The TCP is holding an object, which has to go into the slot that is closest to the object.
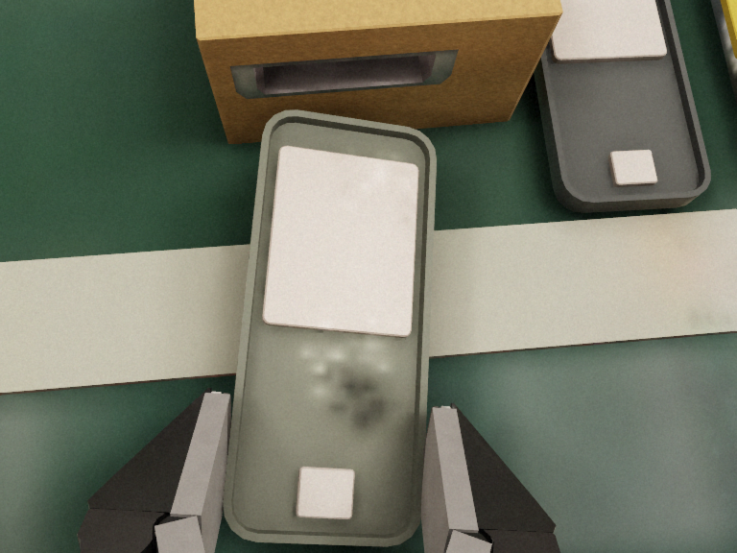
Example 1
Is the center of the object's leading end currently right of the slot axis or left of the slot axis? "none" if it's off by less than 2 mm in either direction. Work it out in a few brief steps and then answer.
Leading end at (350, 127), slot at (345, 75)
Gap along the axis ≈ 14.7 mm
Pushed straight in, it lands at (344, 83)
Its miss has a component of 1.6 px left
Scale that way ≈ 3.38 px/mm
Offset = 1.6 / 3.38 = 0.5 mm
=> none
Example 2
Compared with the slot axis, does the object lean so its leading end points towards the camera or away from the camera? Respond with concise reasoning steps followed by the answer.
If it were straight, the object would be seen about 61° from end-on
It's seen about 64° from end-on
Its tail end leans 64 - 61 = 3° away from the camera, so its leading end points towards the camera
=> Towards
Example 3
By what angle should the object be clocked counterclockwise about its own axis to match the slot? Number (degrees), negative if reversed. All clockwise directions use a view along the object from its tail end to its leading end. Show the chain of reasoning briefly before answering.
Across its leading end, its midline runs from (279, 116) to (418, 137)
Matched to the slot, that would run from (279, 121) to (420, 132)
So it's rolled about 9° clockwise
=> 9
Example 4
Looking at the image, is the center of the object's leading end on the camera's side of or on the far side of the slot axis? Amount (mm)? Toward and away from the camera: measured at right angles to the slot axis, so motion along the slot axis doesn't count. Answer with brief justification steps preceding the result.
Leading end at (350, 127), slot at (345, 75)
Gap along the axis ≈ 14.7 mm
Pushed straight in, it lands at (344, 83)
Its miss has a component of 7.6 px away from the camera
Scale that way ≈ 1.89 px/mm
Offset = 7.6 / 1.89 = 4.0 mm
=> 4.0 mm to the far side
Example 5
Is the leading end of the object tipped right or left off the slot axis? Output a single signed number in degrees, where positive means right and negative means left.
10
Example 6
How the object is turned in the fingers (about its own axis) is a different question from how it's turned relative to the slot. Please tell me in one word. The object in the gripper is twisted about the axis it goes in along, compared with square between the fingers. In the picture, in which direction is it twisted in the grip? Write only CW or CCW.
CW
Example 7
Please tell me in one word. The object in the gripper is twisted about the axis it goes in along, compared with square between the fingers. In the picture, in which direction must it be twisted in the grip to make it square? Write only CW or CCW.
CCW
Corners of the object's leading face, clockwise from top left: (281, 107), (423, 129), (413, 144), (277, 124)
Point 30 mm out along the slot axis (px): (357, 168)
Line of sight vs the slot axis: 57°
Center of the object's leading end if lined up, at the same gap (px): (350, 120)
